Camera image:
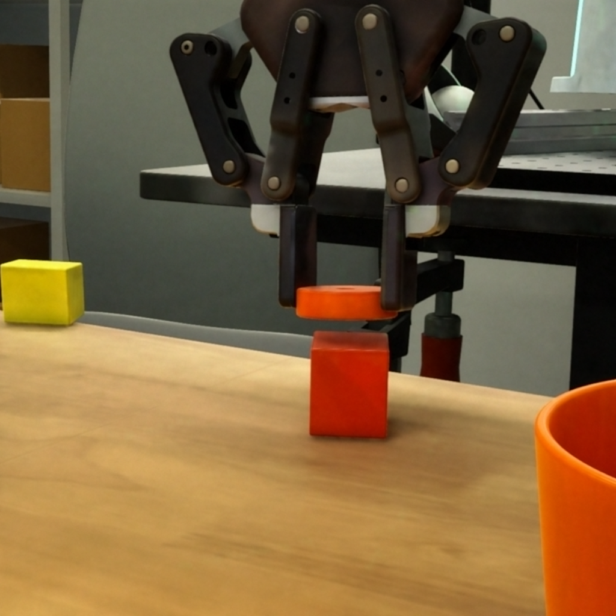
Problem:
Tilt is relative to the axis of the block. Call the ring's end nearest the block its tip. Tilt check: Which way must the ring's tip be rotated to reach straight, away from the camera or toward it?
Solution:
The tip must be rotated 6.4° away from the camera.
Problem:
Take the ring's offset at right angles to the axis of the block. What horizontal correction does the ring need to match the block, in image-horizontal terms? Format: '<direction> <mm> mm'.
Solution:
right 1.6 mm
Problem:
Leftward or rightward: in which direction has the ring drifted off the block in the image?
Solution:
Leftward
